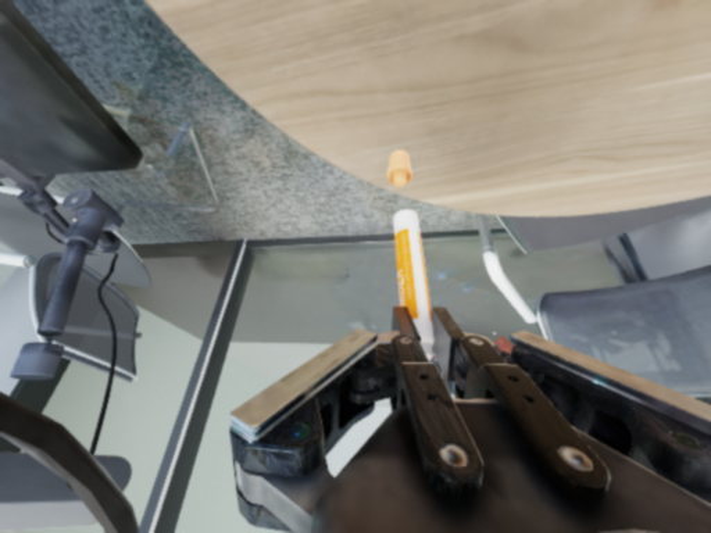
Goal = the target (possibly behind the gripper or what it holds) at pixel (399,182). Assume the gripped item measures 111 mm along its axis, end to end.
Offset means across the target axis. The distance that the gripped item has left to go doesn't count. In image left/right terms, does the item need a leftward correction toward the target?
Yes
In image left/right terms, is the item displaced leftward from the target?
No
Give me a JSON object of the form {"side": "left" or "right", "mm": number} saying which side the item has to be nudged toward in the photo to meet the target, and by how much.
{"side": "left", "mm": 3.4}
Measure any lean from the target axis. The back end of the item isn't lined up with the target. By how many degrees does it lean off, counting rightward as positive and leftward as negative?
+4°
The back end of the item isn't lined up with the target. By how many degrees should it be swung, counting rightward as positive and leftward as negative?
-4°
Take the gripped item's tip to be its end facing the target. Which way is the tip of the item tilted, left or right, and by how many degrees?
Left, 4 degrees
